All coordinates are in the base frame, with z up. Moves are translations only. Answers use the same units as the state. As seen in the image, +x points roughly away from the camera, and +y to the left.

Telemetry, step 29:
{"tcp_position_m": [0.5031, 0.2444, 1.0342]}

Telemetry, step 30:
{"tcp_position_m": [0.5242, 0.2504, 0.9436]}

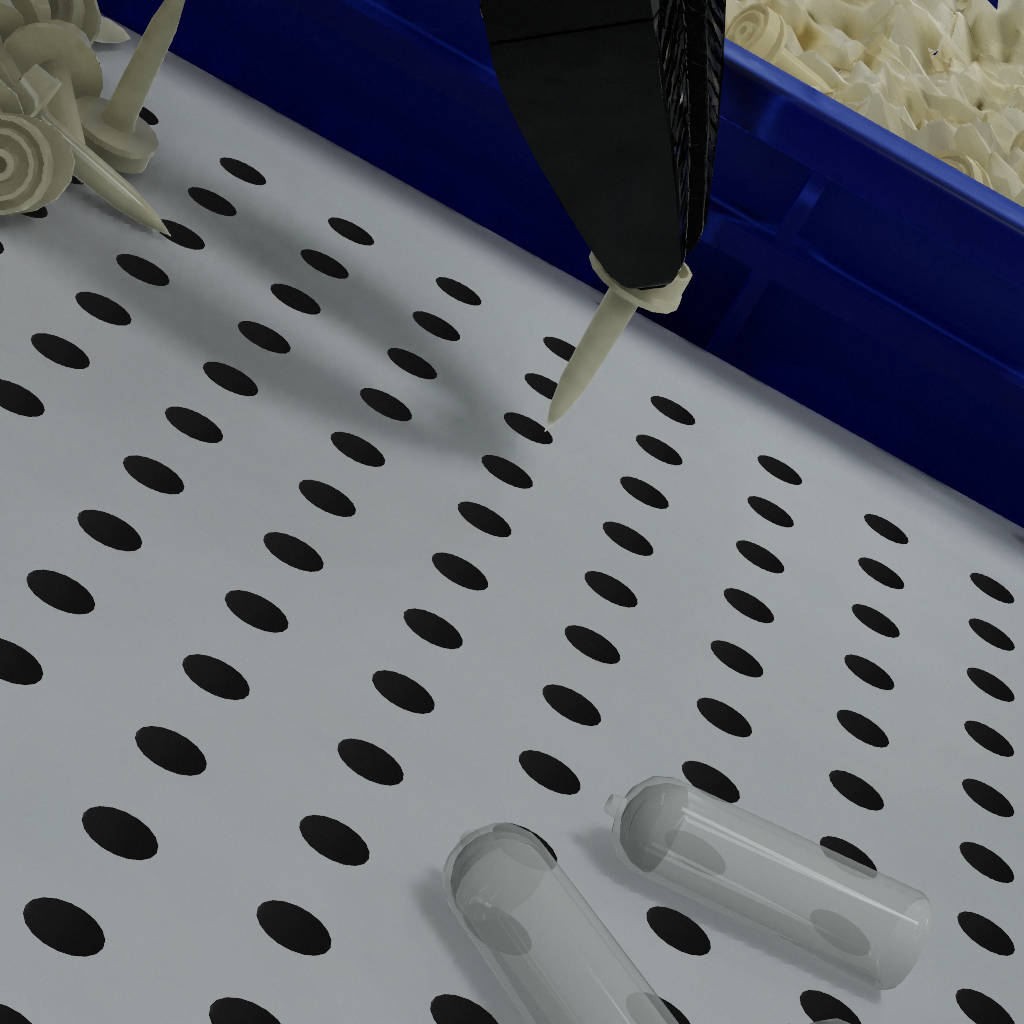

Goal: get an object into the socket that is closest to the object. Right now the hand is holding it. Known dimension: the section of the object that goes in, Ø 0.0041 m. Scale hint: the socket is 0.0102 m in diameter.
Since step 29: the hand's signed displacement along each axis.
[0.0211, 0.0060, -0.0906]
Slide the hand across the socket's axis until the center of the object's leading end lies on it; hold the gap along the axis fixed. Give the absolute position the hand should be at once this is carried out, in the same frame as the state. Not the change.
[0.5227, 0.2528, 0.9436]
